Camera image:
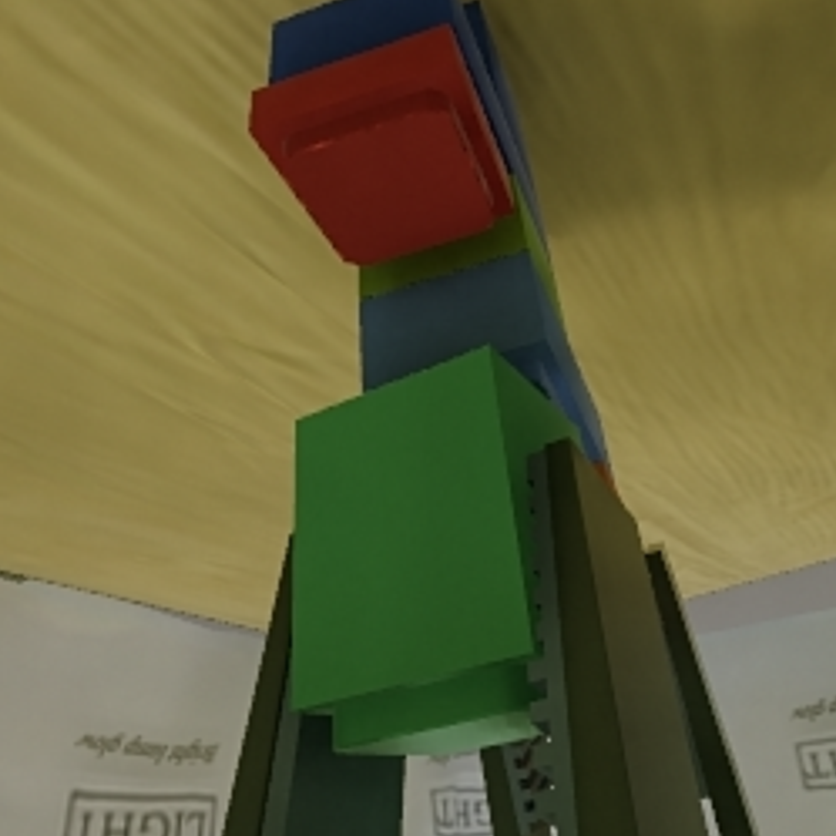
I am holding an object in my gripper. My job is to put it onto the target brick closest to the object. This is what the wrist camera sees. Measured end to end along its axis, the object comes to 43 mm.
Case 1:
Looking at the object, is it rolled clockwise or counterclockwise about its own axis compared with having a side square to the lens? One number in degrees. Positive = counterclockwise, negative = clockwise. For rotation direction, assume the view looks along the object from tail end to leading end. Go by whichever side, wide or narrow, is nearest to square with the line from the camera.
28

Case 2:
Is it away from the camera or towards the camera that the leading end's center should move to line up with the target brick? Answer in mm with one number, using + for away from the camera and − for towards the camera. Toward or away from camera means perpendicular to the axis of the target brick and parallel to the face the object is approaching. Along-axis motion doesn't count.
-19.5

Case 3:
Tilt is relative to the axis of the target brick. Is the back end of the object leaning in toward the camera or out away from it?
away

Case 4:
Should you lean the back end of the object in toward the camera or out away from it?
toward

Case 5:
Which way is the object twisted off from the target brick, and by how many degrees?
Counterclockwise, 11°

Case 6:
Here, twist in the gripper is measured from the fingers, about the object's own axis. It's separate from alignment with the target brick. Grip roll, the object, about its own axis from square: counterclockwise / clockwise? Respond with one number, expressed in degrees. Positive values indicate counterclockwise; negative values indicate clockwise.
0
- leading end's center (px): [446, 423]
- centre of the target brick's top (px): [394, 197]
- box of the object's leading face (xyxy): [294, 343, 579, 483]
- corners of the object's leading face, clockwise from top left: [294, 419], [489, 343], [579, 427], [413, 483]
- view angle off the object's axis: 63°
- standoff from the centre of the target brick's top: 29.9 mm
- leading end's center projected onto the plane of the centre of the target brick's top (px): [431, 275]
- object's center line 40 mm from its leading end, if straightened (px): [473, 705]
